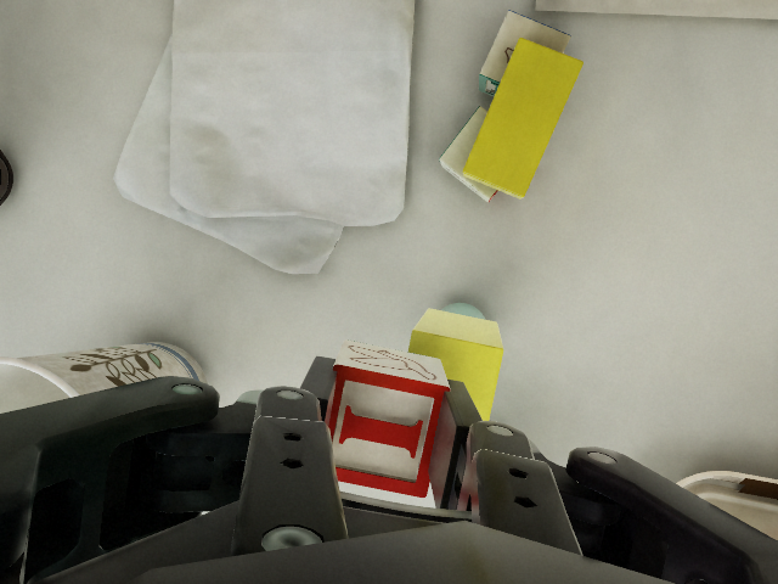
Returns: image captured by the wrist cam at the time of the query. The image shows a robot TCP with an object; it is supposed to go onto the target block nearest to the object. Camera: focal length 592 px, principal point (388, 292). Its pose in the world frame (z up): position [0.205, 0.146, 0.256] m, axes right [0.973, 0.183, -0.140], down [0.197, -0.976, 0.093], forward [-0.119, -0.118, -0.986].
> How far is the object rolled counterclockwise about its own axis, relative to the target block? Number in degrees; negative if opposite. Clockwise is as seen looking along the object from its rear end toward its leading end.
-1
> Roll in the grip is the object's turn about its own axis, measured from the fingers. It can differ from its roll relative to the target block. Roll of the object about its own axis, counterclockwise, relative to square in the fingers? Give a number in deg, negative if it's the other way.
-1
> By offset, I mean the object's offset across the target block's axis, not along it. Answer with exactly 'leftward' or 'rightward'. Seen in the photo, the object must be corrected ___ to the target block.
rightward
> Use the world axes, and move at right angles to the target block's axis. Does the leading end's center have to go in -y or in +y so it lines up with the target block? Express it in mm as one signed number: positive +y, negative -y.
+5.1
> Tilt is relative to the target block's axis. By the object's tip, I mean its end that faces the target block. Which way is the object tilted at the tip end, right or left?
Left
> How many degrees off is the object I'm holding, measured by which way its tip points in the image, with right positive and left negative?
-8°
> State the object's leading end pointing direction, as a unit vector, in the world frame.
[-0.14, 0.01, -0.99]
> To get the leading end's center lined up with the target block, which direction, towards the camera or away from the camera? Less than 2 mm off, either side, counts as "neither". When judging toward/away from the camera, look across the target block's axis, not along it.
Towards
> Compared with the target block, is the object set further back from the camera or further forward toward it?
Further back
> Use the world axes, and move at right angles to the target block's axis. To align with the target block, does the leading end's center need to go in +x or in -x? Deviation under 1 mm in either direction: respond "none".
+x
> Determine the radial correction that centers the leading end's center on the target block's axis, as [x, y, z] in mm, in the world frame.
[18.7, 5.1, 0.0]
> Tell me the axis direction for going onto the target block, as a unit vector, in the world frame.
[0.00, 0.00, -1.00]
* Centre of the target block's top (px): (448, 384)
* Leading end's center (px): (382, 396)
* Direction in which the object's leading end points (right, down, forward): [0.01, -0.13, 0.99]
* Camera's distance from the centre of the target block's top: 18.9 cm
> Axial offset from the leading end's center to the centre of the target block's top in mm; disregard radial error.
Unclear when looking along the axis: roughly 6 to 26 mm. A look from the side would settle it.
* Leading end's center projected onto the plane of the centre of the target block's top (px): (387, 387)
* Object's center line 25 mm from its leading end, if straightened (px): (368, 422)
